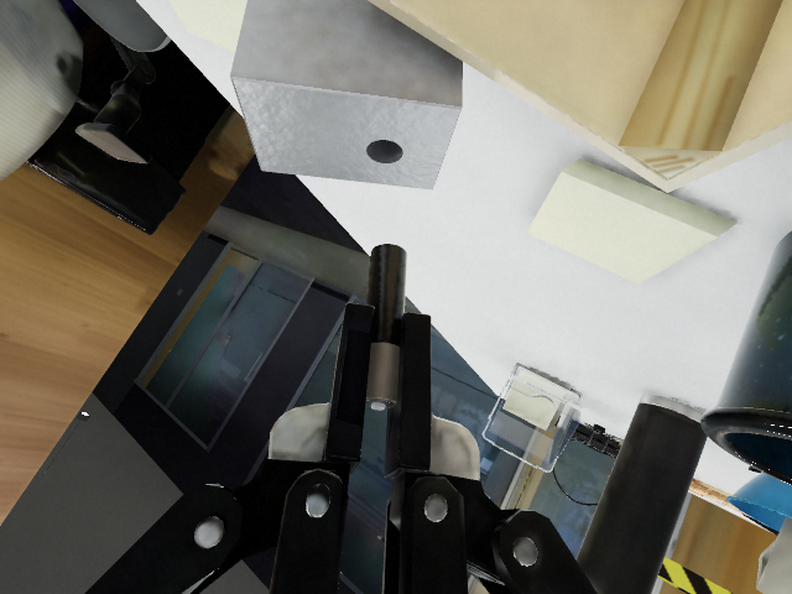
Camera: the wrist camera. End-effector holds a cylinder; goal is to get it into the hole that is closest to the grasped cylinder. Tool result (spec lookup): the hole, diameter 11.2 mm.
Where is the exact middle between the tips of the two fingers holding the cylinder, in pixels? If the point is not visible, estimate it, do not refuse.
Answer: (384, 324)
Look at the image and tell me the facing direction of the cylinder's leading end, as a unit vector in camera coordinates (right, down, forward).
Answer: [0.05, -0.89, 0.45]
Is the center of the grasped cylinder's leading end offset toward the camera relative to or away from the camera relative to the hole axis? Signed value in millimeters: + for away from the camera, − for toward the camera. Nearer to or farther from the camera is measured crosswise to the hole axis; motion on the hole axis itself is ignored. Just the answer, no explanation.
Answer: 3.6
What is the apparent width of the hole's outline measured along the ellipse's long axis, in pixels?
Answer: 37
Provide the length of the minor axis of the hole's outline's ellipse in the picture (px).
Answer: 23
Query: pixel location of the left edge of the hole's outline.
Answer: (366, 150)
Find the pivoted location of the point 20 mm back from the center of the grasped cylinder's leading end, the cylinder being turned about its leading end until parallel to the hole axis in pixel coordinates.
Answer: (384, 319)
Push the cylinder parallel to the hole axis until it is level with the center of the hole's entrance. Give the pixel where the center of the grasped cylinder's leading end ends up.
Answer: (395, 160)
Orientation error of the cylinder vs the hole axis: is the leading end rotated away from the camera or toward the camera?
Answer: away
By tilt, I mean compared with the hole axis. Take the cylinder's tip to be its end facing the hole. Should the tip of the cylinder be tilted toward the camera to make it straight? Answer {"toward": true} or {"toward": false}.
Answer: {"toward": true}
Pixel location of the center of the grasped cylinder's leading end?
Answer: (389, 253)
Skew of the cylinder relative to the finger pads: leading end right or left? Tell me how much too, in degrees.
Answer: 1° left
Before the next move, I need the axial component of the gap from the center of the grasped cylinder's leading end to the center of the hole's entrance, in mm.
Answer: 32.0
